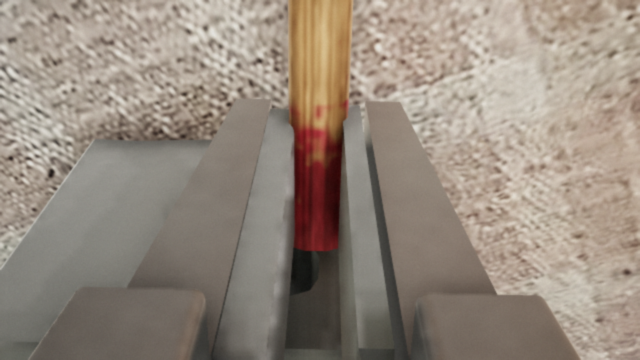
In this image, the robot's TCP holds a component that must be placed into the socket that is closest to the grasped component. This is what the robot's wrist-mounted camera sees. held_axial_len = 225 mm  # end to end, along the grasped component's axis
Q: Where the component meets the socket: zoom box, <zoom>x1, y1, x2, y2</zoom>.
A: <zoom>90, 20, 430, 360</zoom>
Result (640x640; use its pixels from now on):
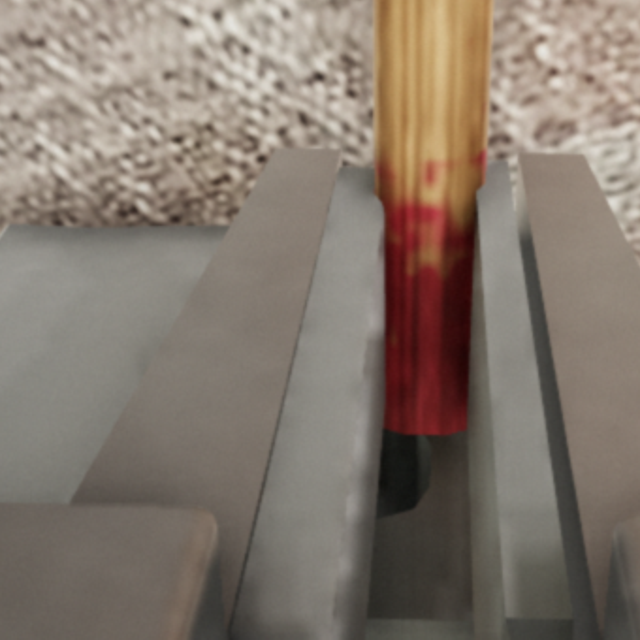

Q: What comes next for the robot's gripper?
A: Move the component 5.2 mm left and 2.1 mm to the far side. Then slide it straight in.
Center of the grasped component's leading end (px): (425,414)
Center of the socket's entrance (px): (350,464)
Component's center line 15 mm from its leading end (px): (429,215)
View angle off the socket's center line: 51°
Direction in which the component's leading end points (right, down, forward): [-0.02, 0.84, 0.54]
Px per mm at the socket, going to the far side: 9.1
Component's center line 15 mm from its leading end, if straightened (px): (426,212)
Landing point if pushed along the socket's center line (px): (425,481)
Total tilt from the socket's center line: 2°
